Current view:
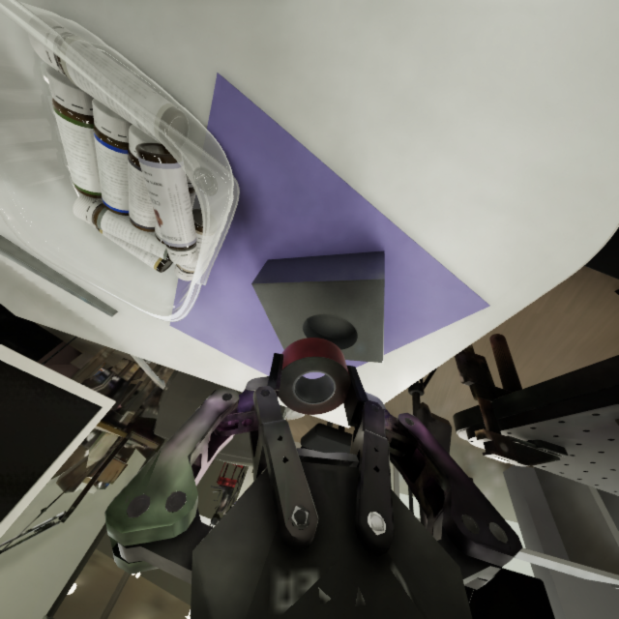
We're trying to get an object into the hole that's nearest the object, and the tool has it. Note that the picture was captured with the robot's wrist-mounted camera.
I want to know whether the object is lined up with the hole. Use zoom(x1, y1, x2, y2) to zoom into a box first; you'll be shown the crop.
zoom(250, 260, 400, 410)
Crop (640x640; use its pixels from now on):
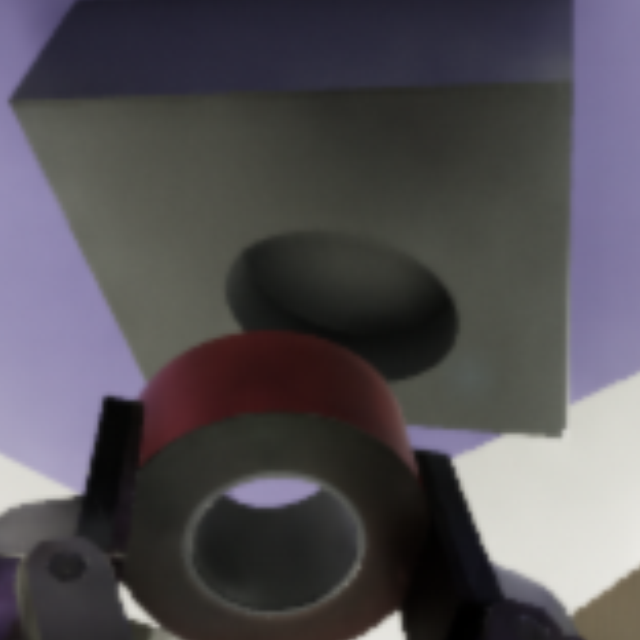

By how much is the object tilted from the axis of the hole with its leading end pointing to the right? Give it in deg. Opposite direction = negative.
-12

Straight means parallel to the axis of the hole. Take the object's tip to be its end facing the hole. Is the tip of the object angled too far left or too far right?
Too far left

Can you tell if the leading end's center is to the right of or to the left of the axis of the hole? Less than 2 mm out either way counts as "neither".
Left

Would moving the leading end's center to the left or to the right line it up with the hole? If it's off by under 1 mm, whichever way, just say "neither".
Right

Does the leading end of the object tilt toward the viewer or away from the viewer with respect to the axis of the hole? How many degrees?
24° away

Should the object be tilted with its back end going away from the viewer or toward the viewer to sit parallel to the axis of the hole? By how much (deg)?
24° away

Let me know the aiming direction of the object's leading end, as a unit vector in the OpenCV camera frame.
[-0.04, -0.40, 0.92]

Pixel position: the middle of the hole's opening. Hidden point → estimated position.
(338, 313)

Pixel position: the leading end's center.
(265, 449)

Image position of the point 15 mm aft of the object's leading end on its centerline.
(269, 505)

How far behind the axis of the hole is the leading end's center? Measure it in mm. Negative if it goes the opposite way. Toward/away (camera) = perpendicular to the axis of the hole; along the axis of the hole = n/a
-10.1

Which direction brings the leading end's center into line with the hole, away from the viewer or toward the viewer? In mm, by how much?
10.1 mm away

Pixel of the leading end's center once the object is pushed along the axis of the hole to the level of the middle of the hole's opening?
(310, 276)

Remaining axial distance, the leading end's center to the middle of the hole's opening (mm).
43.0 mm
